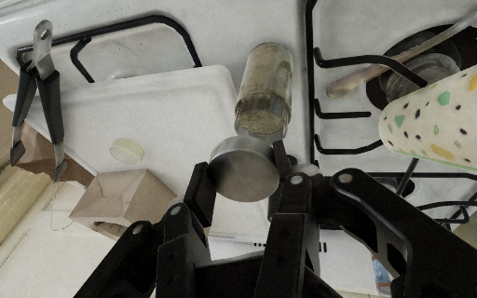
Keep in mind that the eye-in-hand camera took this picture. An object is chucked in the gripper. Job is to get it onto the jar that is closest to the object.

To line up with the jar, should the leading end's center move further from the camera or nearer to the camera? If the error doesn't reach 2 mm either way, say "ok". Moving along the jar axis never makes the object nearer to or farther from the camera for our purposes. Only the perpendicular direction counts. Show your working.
Leading end at [244, 164], jar at [260, 129]
Gap along the axis ≈ 30.2 mm
Pushed straight on, it lands at [250, 130]
Its miss has a component of 2.7 px further from the camera
Scale that way ≈ 0.95 px/mm
Offset = 2.7 / 0.95 = 2.8 mm
Final answer: nearer

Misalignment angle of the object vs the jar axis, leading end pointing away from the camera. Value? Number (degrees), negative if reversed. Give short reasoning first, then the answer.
If it were straight, the object would be seen about 55° from end-on
It's seen about 41° from end-on
Its tail end leans 55 - 41 = 14° nearer to the camera, so its leading end points further from the camera
Final answer: 14
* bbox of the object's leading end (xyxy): [210, 134, 280, 188]
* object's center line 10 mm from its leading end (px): [242, 174]
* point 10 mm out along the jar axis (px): [258, 139]
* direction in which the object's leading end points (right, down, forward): [0.14, -0.60, 0.79]
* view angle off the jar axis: 46 degrees
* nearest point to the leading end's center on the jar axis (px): [255, 163]
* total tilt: 14 degrees
